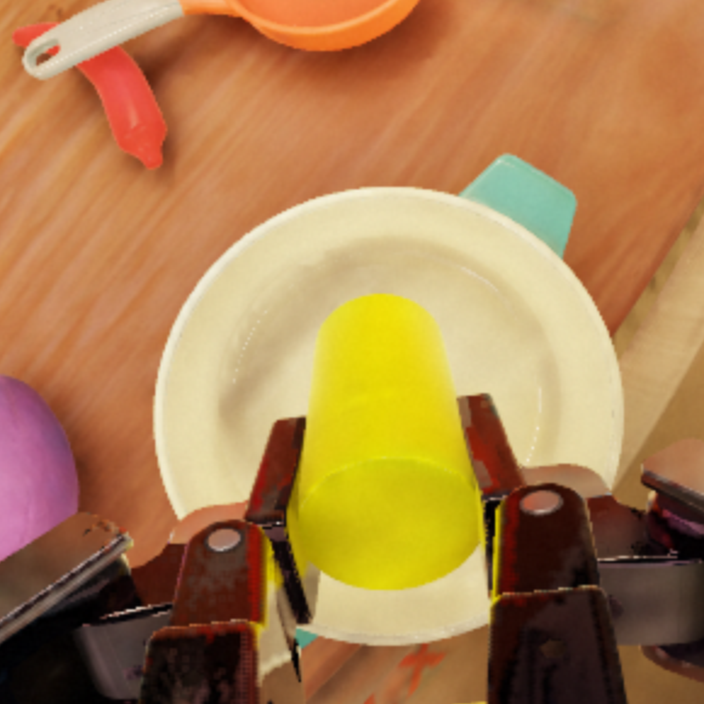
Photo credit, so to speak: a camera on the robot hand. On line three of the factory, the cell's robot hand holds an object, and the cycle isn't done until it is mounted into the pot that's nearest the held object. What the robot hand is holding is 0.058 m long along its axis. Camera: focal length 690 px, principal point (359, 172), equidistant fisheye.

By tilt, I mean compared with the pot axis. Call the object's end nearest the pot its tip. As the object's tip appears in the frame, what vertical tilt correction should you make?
Tip tilted down

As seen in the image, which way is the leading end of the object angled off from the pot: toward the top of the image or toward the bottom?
top

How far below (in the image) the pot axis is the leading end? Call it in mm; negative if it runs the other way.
-18.4

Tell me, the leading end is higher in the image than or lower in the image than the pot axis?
Higher

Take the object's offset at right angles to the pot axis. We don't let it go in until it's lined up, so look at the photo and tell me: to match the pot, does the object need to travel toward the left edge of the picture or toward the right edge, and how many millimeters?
Toward the right edge, 2.4 mm

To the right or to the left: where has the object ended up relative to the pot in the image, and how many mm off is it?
To the left, 2.4 mm
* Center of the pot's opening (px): (389, 423)
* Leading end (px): (379, 352)
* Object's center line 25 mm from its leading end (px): (382, 413)
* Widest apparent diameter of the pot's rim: 454 px
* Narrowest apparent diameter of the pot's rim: 439 px
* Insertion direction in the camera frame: [0.04, 0.26, 0.96]
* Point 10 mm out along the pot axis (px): (389, 427)

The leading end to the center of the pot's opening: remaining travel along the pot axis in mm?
Hard to tell from nearly end-on: probably 17 to 35 mm. A side view would settle it.
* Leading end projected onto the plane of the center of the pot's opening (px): (380, 352)
